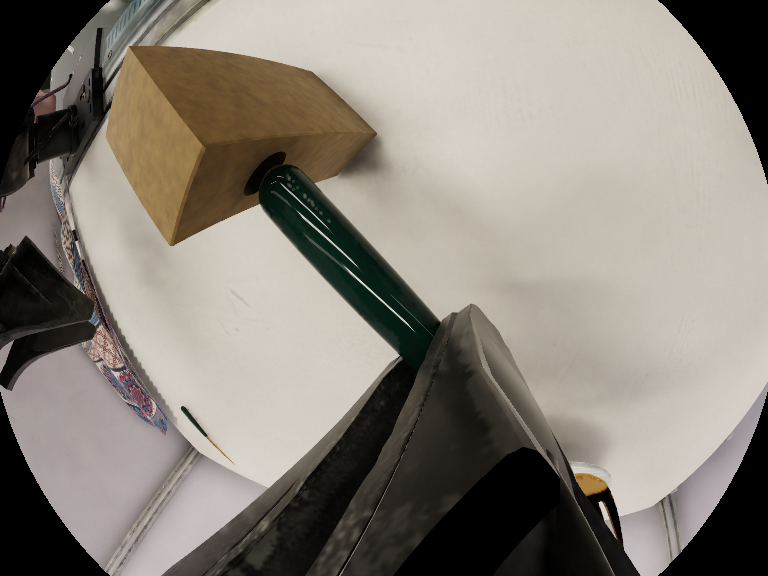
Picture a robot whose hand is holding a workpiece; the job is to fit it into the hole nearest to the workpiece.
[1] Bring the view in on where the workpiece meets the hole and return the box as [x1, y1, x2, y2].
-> [190, 80, 430, 320]
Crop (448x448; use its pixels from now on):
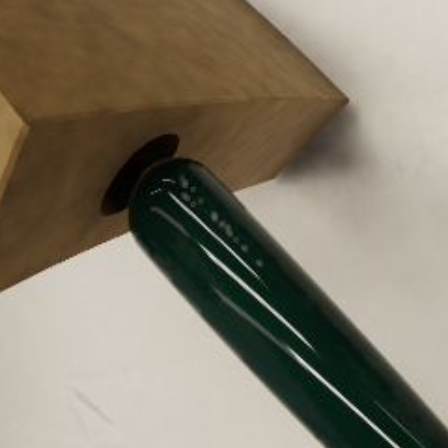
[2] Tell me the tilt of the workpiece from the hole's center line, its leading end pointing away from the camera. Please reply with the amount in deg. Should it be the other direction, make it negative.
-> 12.1
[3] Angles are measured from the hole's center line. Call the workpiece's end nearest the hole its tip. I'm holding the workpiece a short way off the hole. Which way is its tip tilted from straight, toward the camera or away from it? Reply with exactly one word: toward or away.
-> away
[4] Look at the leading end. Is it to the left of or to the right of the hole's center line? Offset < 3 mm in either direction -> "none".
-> none
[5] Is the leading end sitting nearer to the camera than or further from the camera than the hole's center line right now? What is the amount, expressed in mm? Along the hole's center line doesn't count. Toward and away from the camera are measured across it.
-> nearer, 0.6 mm
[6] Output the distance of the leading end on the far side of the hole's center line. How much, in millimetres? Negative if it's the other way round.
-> -0.6
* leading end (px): (147, 180)
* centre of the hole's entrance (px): (139, 175)
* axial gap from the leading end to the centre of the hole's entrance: 1.7 mm
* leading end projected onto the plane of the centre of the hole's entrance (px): (140, 172)
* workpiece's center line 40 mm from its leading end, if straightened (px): (343, 396)
